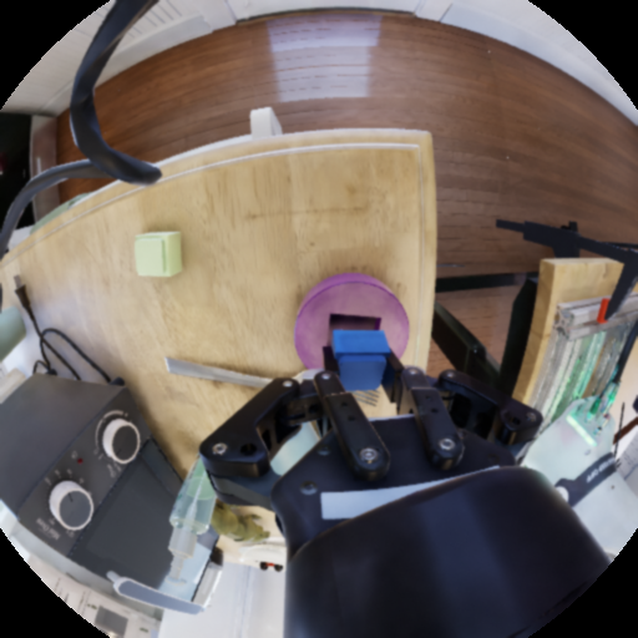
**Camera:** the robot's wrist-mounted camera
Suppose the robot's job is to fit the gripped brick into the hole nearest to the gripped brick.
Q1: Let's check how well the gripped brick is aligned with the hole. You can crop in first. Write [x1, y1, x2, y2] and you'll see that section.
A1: [290, 280, 420, 410]
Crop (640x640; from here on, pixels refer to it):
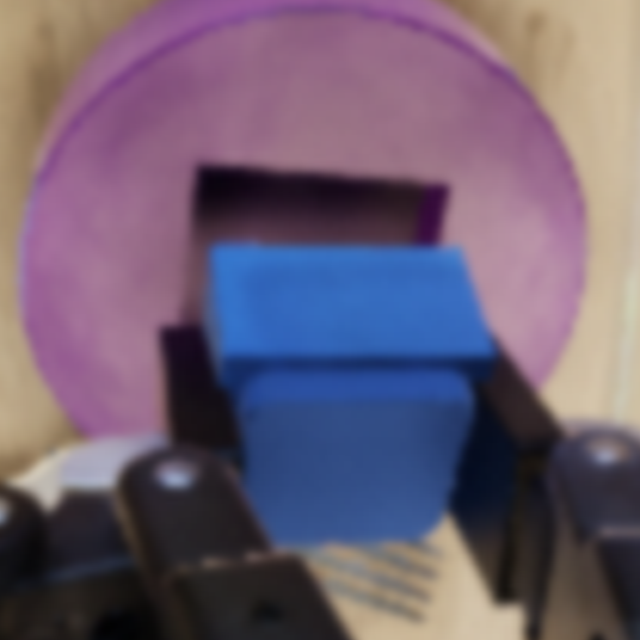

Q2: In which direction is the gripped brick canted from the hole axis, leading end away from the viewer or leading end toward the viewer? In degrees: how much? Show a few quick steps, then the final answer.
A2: If it were straight, the gripped brick would be seen about 32° from end-on
It's seen about 45° from end-on
Its tail end leans 45 - 32 = 13° away from the viewer, so its leading end points toward the viewer
Final answer: 13° toward

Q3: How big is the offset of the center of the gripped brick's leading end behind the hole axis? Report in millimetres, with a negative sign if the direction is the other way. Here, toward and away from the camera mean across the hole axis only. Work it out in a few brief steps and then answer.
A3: Leading end at (321, 339), hole at (308, 288)
Gap along the axis ≈ 18.1 mm
Pushed straight in, it lands at (307, 274)
Its miss has a component of 13.8 px toward the viewer
Scale that way ≈ 6.09 px/mm
Offset = 13.8 / 6.09 = 2.3 mm
Final answer: -2.3

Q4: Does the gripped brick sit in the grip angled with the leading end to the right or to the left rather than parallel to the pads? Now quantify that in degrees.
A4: 0°
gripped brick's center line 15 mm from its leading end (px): (338, 423)
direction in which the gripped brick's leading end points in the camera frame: [-0.04, -0.61, 0.79]
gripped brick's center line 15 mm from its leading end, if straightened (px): (335, 402)
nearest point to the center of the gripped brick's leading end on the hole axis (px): (322, 353)
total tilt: 14°
